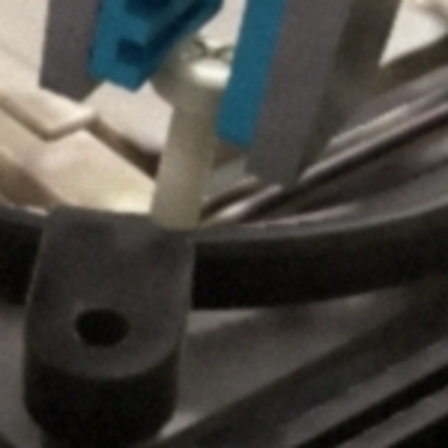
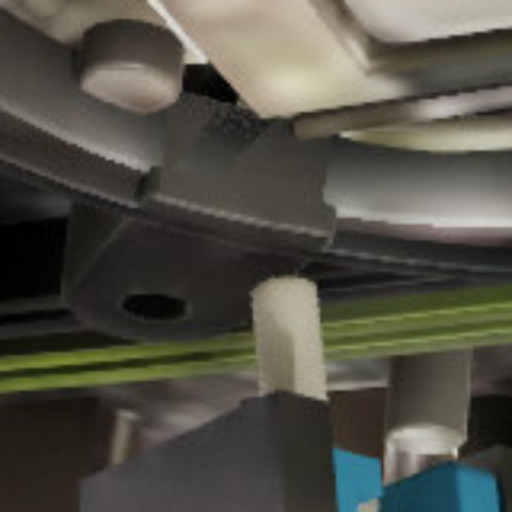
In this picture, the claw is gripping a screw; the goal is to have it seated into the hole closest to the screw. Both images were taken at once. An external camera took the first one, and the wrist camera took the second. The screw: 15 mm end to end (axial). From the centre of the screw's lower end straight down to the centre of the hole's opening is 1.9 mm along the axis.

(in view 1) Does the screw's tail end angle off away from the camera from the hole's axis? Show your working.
Leading end at [172, 219]
10 mm back along its center line: [198, 112]
If it were straight, that would be at [178, 114]
The difference has a component of 3.4 px away from the camera
At about 7.38 px/mm, that's 3.4 / 7.38 = 0.5 mm
Its tail end leans asin(0.5 / 10) = 3° that way, so its leading end points toward the camera
Answer: yes
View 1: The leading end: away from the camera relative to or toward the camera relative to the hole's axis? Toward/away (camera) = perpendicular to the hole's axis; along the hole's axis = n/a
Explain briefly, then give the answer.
View 1: leading end at [172, 219], hole at [102, 325]
View 2: leading end at [283, 285], hole at [154, 308]
Let g be the gap along the axis, d the offset away from view 1's camera, and s the offset to the right in view 1
s ≈ 5.0 mm
In view 1 it looks 8.5 mm out along the axis: 0.76 g + 0.64 d - 0.01 s = 8.5
In view 2 it looks -2.1 mm out along the axis: 0.92 g - 0.39 d + 0.09 s = -2.1
Solving: g = 1.9 mm, d = 11.1 mm
Answer: away
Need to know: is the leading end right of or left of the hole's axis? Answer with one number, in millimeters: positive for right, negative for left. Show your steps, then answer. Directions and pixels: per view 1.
Leading end at [172, 219], hole at [102, 325]
Gap along the axis ≈ 1.9 mm
Pushed straight in, it lands at [171, 239]
Its miss has a component of 65.1 px right
Scale that way ≈ 13.11 px/mm
Offset = 65.1 / 13.11 = 5.0 mm
Answer: 5.0
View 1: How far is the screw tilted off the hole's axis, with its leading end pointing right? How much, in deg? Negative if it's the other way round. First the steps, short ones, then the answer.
Leading end at [172, 219]
10 mm back along its center line: [198, 112]
If it were straight, that would be at [178, 114]
The difference has a component of 19.6 px right
At about 13.38 px/mm, that's 19.6 / 13.38 = 1.5 mm
Its tail end leans asin(1.5 / 10) = 9° that way, so its leading end points left
Answer: -9
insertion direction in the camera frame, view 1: [0.03, 0.82, 0.58]
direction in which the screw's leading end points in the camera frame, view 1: [-0.12, 0.83, 0.55]
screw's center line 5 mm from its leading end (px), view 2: [290, 364]
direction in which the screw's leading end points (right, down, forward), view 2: [-0.06, -0.94, 0.35]
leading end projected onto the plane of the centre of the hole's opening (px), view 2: [285, 256]
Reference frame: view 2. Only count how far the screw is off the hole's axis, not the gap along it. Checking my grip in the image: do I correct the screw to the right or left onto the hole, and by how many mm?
Left, 7.7 mm
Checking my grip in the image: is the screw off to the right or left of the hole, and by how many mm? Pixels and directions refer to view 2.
Right, 7.7 mm
